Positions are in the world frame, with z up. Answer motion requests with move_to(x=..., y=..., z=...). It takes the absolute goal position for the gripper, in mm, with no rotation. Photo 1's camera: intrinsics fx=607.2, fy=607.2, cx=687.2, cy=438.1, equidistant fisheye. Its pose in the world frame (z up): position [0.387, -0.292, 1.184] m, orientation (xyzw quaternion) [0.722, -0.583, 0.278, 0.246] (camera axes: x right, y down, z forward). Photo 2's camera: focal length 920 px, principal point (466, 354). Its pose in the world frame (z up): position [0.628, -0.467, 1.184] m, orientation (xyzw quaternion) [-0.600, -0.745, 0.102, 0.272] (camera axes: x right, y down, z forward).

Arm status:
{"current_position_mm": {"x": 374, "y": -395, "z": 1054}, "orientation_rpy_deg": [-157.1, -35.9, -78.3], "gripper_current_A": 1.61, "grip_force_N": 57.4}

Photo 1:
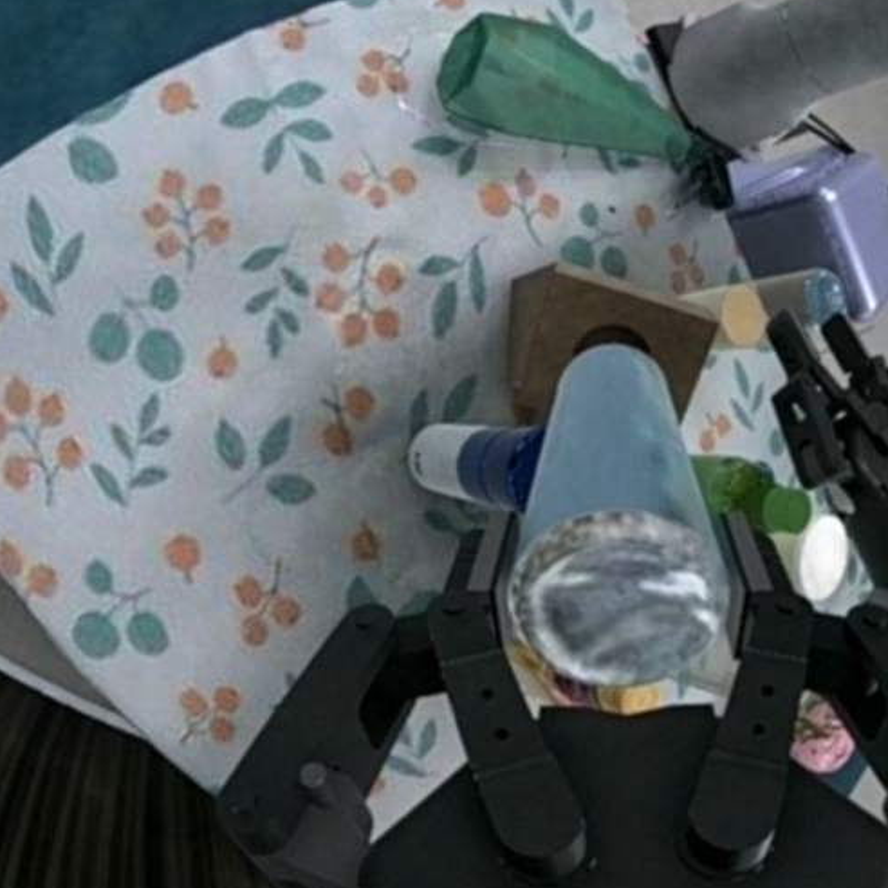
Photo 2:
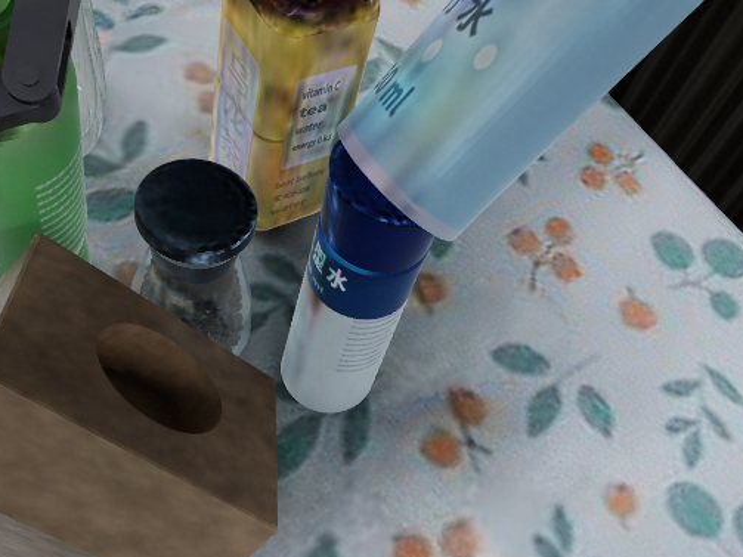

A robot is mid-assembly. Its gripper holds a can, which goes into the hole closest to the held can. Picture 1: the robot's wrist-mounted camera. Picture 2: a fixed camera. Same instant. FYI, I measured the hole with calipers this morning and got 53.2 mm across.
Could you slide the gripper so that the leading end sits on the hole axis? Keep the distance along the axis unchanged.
move_to(x=357, y=-404, z=1048)
